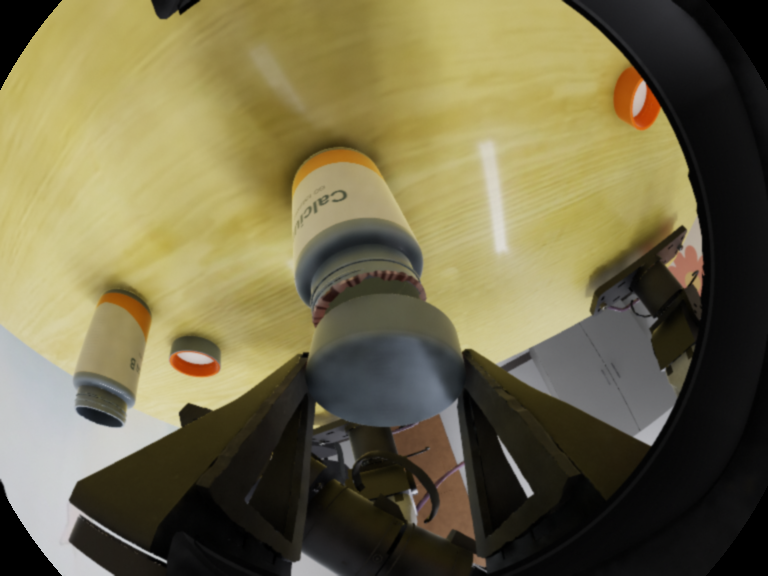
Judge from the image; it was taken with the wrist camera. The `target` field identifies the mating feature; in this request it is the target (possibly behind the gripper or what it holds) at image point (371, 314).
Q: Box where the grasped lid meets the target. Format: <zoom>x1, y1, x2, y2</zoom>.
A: <zoom>300, 230, 520, 450</zoom>
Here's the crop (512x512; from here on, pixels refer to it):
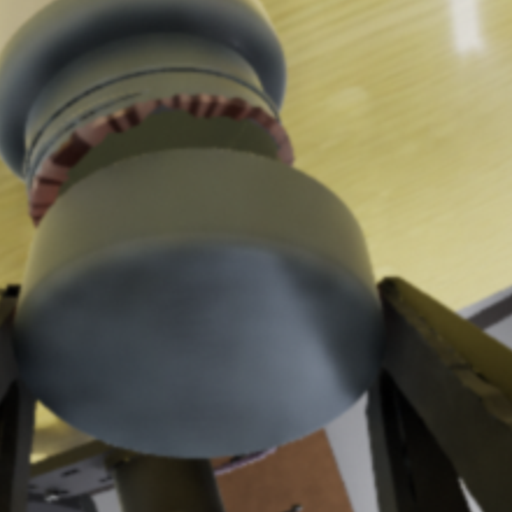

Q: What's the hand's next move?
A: Swing the grasped lid's back end 12° right and 15° to the far side, pivoting on its leading end. Shift the grasped lid 7.9 mm to the near side. Then slide it straight on.

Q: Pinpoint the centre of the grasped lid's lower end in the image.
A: [198, 284]

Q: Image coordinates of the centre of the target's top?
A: [167, 197]

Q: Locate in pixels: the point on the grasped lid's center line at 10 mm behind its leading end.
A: [199, 337]

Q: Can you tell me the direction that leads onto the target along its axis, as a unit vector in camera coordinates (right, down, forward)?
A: [-0.24, -0.72, 0.64]

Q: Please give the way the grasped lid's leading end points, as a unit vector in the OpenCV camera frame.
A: [0.00, -0.58, 0.82]

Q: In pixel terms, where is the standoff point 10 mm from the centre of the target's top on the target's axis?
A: [182, 253]

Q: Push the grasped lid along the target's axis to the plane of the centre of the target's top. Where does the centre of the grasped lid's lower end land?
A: [181, 224]

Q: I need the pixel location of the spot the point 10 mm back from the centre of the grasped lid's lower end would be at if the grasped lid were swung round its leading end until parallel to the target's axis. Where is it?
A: [216, 343]

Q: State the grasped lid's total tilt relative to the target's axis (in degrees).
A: 19
